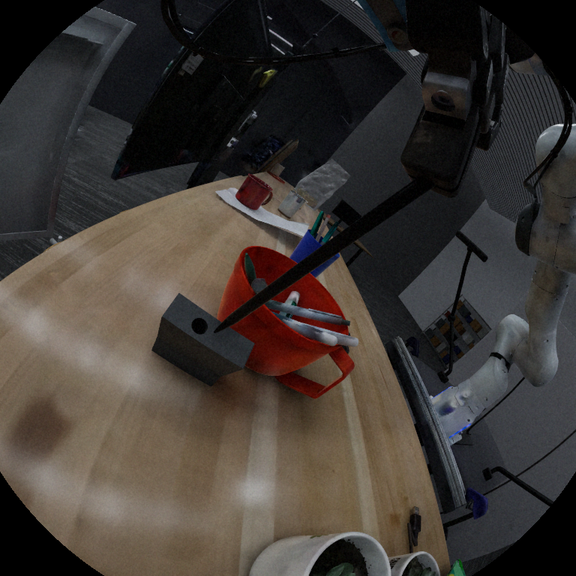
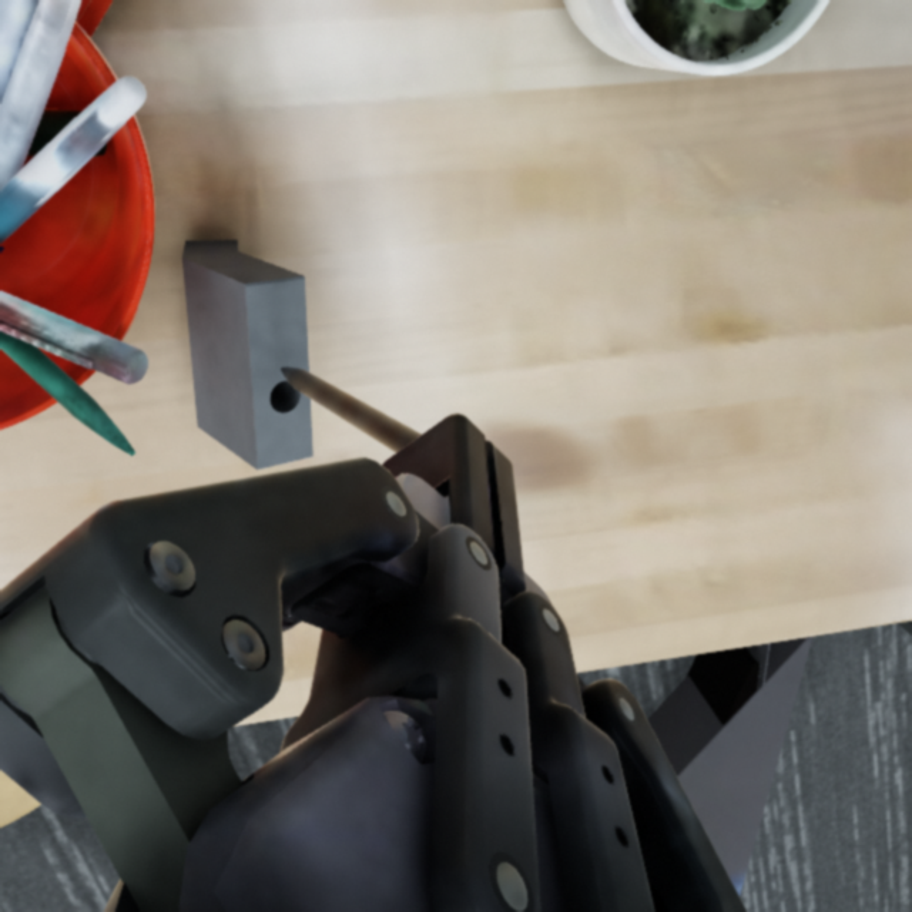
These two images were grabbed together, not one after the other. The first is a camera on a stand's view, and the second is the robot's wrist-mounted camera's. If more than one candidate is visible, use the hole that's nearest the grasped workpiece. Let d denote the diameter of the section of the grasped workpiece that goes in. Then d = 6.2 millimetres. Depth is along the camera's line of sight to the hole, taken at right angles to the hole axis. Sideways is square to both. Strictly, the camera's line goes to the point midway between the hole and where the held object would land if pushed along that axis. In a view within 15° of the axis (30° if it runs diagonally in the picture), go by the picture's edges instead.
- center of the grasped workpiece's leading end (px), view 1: (214, 332)
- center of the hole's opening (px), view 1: (199, 326)
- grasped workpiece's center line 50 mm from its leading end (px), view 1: (267, 293)
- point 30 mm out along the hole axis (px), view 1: (212, 309)
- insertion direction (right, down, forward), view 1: [-0.54, 0.42, 0.73]
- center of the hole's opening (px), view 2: (285, 396)
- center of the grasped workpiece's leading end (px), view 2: (283, 369)
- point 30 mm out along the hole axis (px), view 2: (332, 423)
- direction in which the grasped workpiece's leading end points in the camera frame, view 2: [-0.38, -0.21, 0.90]
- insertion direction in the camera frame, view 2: [-0.58, -0.31, 0.75]
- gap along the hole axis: 2 mm
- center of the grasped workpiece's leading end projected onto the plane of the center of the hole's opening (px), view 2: (279, 367)
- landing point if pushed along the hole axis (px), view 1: (213, 333)

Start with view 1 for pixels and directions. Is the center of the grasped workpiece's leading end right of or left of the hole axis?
right

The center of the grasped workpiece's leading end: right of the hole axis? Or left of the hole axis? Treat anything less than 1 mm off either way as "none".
right

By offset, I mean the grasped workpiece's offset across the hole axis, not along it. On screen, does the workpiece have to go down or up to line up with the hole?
Up

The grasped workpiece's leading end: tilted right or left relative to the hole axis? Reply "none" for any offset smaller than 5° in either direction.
left

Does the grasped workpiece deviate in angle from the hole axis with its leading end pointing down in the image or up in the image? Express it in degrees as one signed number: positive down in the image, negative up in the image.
9
